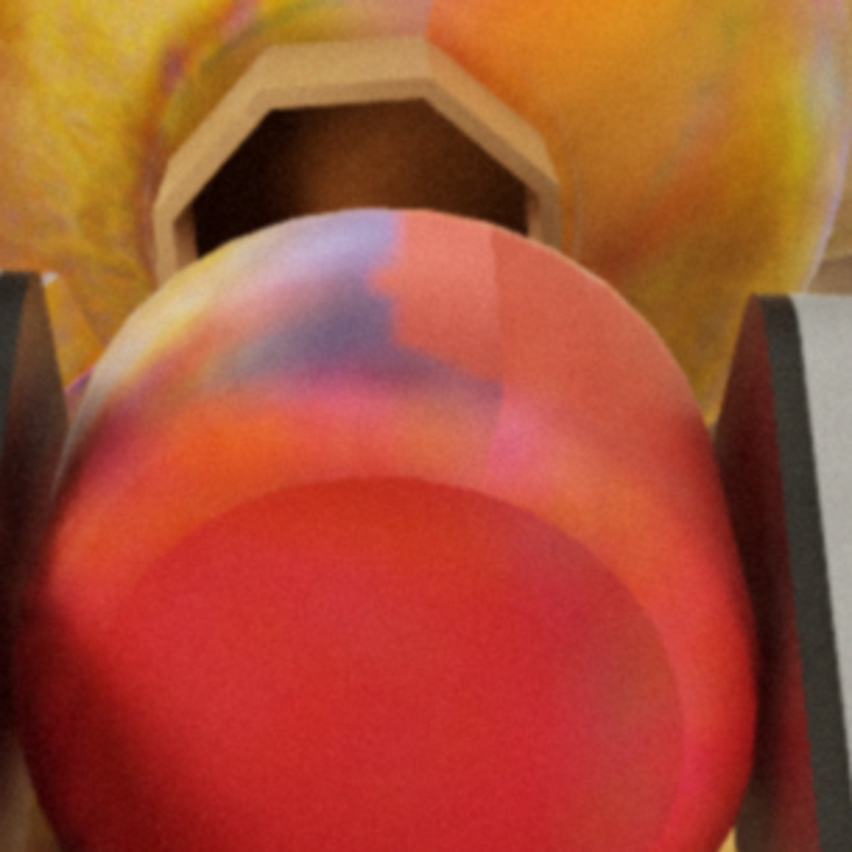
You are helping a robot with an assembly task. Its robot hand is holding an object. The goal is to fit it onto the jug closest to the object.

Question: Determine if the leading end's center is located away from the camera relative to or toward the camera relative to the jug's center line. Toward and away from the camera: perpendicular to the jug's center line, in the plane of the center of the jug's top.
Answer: away
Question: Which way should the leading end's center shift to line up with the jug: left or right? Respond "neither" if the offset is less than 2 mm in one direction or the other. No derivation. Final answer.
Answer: neither
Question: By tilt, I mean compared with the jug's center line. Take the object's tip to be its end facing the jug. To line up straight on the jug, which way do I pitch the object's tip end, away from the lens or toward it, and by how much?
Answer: Away from the lens, 9°
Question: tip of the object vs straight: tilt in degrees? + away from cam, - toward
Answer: -9°
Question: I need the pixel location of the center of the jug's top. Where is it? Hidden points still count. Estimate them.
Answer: (361, 282)
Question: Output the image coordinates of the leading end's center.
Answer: (387, 498)
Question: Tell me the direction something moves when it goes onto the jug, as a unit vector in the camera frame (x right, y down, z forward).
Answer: [0.06, -0.18, 0.98]
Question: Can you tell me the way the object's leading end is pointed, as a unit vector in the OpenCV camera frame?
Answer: [0.07, -0.33, 0.94]
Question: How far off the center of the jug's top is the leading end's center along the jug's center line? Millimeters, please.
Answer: 34.4 mm
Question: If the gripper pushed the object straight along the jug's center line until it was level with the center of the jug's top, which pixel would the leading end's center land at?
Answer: (383, 316)
